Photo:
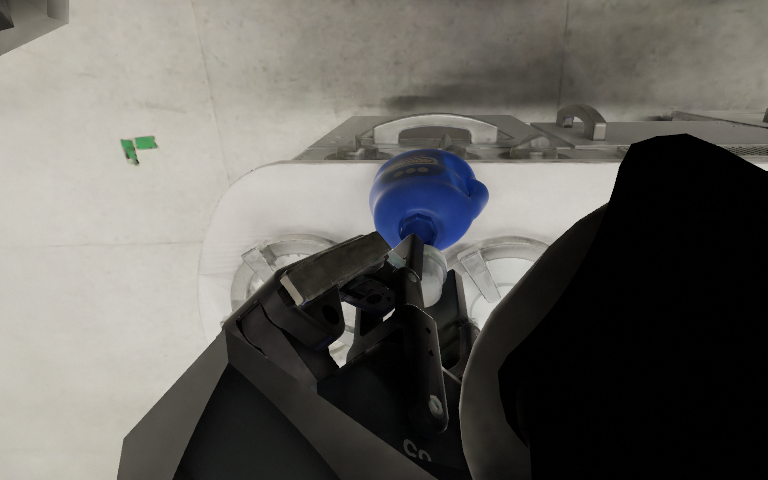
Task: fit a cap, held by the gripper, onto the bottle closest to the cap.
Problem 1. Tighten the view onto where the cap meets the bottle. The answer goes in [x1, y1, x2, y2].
[350, 200, 470, 320]
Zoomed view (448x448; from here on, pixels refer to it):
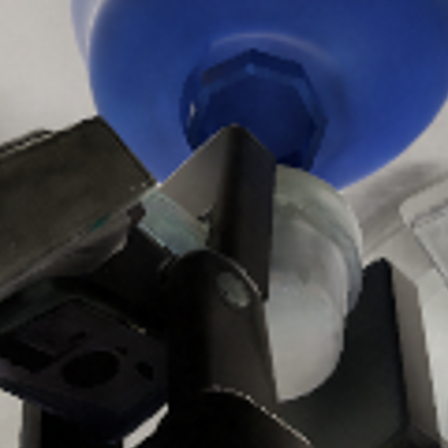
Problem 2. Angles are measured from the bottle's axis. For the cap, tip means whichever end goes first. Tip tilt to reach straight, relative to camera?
7° away from the camera.
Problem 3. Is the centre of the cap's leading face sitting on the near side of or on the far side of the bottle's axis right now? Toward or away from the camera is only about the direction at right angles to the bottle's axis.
Far side
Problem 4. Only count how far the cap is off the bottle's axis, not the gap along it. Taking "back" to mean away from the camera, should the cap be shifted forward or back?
forward
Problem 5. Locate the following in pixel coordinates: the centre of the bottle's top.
(256, 131)
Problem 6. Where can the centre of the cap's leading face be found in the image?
(270, 240)
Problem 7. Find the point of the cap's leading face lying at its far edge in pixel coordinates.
(269, 314)
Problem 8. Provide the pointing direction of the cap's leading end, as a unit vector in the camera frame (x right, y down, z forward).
[0.10, -0.50, 0.86]
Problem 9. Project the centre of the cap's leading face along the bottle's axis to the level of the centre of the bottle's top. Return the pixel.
(269, 207)
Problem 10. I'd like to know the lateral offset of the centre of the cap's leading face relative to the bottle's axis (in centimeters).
1.19 cm
